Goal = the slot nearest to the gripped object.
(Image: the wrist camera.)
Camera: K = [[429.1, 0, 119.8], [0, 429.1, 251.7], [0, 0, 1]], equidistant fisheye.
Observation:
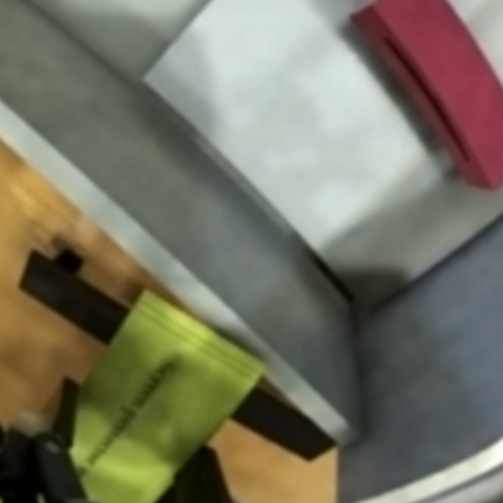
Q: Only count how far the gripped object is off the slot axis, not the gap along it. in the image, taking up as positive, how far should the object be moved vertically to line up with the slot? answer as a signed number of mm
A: -0.9 mm
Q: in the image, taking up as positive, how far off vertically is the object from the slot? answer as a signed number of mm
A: +0.9 mm
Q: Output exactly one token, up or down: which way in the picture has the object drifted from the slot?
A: up
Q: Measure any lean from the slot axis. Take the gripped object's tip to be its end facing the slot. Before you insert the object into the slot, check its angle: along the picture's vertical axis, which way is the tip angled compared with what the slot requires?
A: Up
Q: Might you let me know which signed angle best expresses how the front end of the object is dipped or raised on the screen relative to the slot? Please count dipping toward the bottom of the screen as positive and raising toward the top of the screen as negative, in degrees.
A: -12°
